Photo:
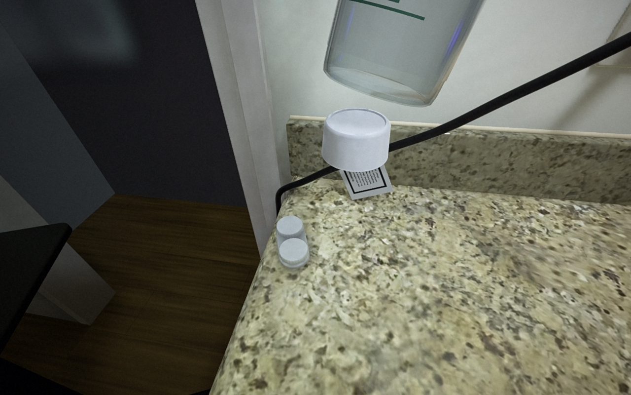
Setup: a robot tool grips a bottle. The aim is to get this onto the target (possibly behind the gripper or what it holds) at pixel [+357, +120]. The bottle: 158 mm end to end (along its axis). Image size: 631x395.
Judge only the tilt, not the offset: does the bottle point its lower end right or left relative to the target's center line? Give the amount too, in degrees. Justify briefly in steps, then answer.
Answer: Lower end at [376, 88]
30 mm back along its center line: [401, 16]
If it were straight, that would be at [385, 14]
The difference has a component of 17.2 px right
At about 2.44 px/mm, that's 17.2 / 2.44 = 7.0 mm
Its top leans asin(7.0 / 30) = 13° that way, so its lower end points left
So: 13° left
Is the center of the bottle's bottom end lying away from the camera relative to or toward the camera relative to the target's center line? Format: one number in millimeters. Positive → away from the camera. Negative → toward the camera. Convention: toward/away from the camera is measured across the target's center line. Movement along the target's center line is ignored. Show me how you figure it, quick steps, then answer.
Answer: Lower end at [376, 88], target at [357, 120]
Gap along the axis ≈ 14.4 mm
Pushed straight on, it lands at [372, 116]
Its miss has a component of 5.1 px away from the camera
Scale that way ≈ 0.84 px/mm
Offset = 5.1 / 0.84 = 6.1 mm
So: +6.1
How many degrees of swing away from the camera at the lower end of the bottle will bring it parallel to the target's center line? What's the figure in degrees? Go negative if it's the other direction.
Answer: +10
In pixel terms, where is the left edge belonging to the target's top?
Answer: [325, 118]
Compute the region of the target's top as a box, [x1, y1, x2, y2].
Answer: [325, 107, 390, 135]
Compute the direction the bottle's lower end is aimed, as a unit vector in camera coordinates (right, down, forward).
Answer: [-0.25, 0.81, 0.54]
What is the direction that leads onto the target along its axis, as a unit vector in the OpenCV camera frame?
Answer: [0.02, 0.75, 0.66]
